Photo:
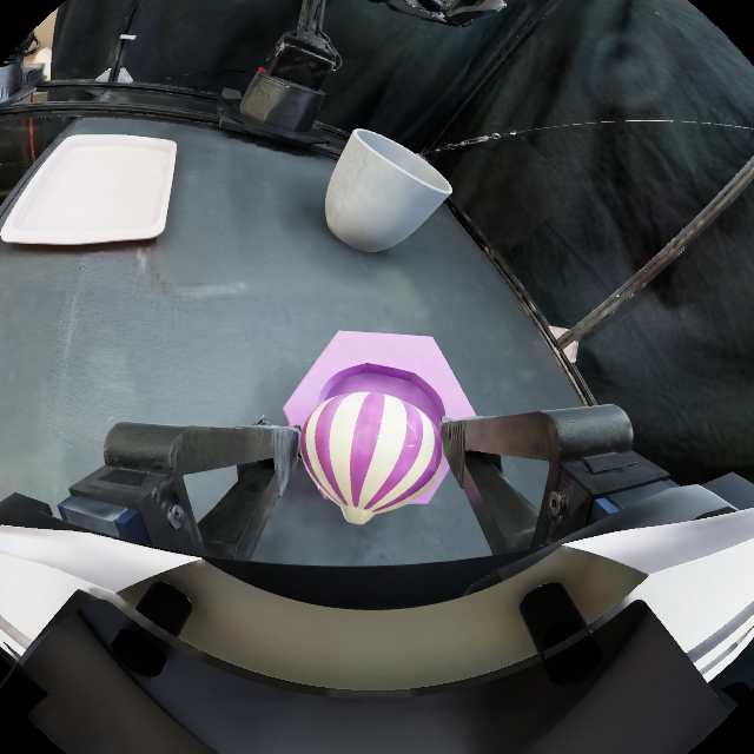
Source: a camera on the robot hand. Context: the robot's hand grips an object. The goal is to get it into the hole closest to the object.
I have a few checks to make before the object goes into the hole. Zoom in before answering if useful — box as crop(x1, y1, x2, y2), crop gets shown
crop(200, 320, 480, 600)
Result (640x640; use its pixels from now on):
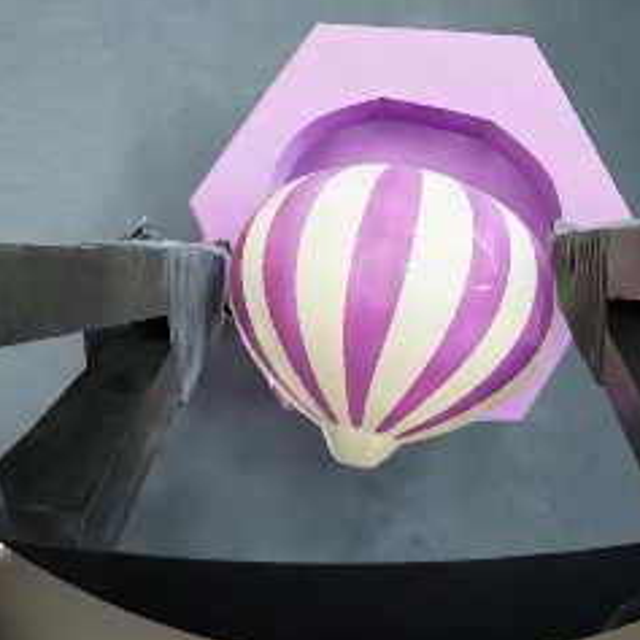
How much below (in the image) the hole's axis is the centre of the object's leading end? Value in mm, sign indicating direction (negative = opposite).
+19.2
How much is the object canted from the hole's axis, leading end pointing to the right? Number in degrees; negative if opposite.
+2
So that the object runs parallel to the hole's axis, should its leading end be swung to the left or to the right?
left
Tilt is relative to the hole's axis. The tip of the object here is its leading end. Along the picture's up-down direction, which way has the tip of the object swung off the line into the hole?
Downward
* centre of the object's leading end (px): (390, 308)
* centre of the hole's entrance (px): (415, 216)
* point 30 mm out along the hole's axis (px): (422, 193)
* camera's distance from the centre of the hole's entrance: 15.9 cm
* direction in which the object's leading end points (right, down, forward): [0.00, 0.52, 0.86]
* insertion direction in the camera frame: [-0.03, 0.24, 0.97]
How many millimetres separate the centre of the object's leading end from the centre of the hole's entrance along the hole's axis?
Can't tell exactly when looking along the axis: about 20 to 37 mm. A side view would help.
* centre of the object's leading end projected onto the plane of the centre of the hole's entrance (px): (389, 310)
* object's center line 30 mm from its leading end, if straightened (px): (393, 305)
